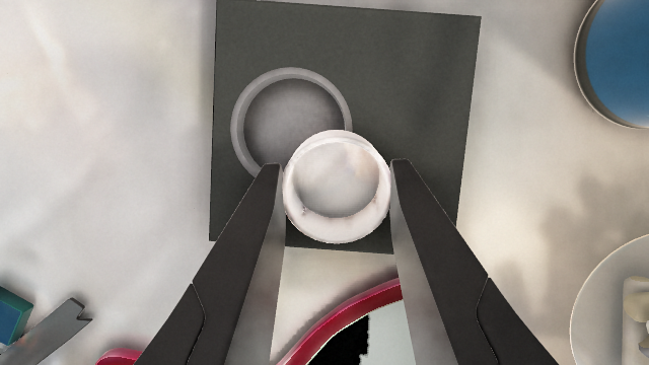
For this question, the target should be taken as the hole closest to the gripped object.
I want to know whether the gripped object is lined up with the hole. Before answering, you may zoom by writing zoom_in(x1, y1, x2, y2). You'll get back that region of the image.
zoom_in(180, 0, 480, 300)
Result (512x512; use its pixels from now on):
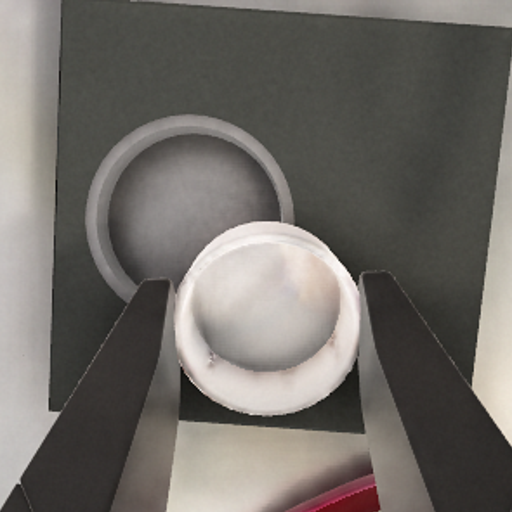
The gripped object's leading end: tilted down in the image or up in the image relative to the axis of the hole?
up
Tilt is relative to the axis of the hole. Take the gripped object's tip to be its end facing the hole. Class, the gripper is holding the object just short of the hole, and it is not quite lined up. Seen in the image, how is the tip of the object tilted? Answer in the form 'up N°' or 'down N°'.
up 10.0°
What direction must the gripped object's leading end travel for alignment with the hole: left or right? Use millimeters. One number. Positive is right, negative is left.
-13
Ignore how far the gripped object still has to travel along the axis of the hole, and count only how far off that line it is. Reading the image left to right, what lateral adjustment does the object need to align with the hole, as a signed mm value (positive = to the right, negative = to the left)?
-13 mm
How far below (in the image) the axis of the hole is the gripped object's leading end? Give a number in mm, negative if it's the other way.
13
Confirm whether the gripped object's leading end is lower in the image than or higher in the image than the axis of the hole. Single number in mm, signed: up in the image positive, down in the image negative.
-13
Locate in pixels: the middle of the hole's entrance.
[189, 222]
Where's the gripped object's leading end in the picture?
[265, 301]
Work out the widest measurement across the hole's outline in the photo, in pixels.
189 px
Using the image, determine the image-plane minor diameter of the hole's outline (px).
185 px
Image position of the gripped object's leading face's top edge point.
[266, 220]
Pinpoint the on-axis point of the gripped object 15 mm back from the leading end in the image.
[267, 330]
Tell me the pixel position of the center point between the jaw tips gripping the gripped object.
[258, 294]
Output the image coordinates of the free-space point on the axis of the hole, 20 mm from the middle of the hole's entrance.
[175, 220]
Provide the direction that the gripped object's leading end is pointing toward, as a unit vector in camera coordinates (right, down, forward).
[0.01, -0.30, 0.95]
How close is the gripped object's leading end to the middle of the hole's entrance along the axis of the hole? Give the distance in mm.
Can't tell exactly when looking along the axis: about 0 to 10 mm. A look from the side would help.
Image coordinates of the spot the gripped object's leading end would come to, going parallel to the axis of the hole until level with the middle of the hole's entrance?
[265, 296]
